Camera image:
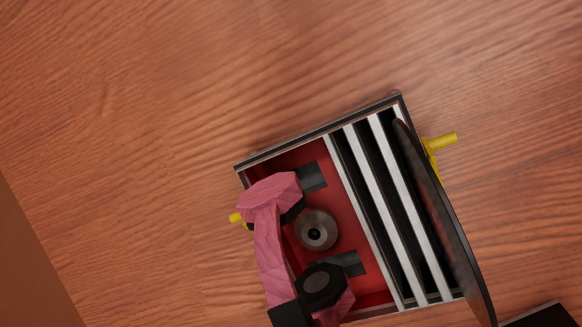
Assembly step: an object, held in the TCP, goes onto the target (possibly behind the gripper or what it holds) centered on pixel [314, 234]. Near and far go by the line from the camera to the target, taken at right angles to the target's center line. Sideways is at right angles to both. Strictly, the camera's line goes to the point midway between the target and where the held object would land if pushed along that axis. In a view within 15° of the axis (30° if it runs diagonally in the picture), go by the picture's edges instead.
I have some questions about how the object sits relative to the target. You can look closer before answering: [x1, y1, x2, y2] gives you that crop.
[220, 120, 420, 320]
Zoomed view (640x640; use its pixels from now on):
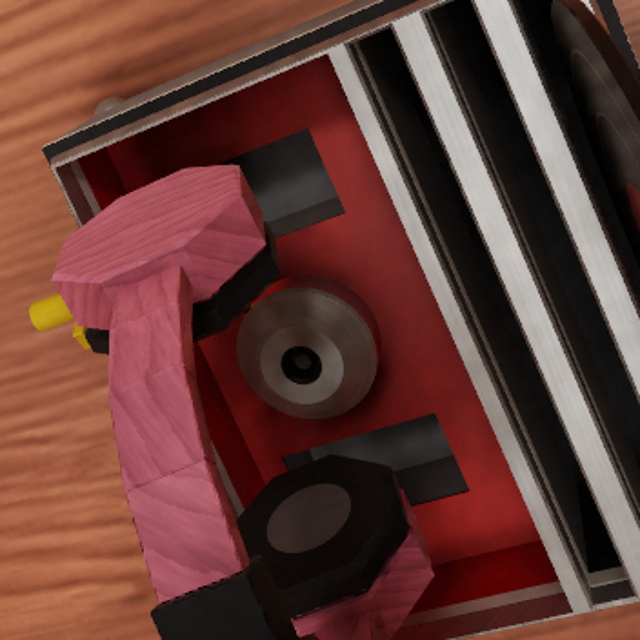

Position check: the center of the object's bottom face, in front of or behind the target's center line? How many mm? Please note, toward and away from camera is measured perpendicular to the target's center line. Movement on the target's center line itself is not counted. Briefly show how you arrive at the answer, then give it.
Leading end at [248, 363], target at [301, 365]
Gap along the axis ≈ 12.5 mm
Pushed straight on, it lands at [259, 342]
Its miss has a component of 2.7 px toward the viewer
Scale that way ≈ 3.42 px/mm
Offset = 2.7 / 3.42 = 0.8 mm
=> In front, 0.8 mm

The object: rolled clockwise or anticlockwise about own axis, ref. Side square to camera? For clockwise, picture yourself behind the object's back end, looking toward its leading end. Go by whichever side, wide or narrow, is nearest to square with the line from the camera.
Anticlockwise

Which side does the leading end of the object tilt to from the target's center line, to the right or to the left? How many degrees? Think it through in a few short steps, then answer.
Leading end at [248, 363]
50 mm back along its center line: [256, 489]
If it were straight, that would be at [193, 471]
The difference has a component of 65.3 px to the right
At about 4.93 px/mm, that's 65.3 / 4.93 = 13.2 mm
Its back end leans asin(13.2 / 50) = 15° that way, so its leading end points to the left
=> Left, 15°

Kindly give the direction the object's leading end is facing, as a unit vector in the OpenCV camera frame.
[-0.01, -0.31, 0.95]

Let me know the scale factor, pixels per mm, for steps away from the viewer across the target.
3.4

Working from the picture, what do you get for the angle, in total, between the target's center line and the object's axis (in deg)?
15°
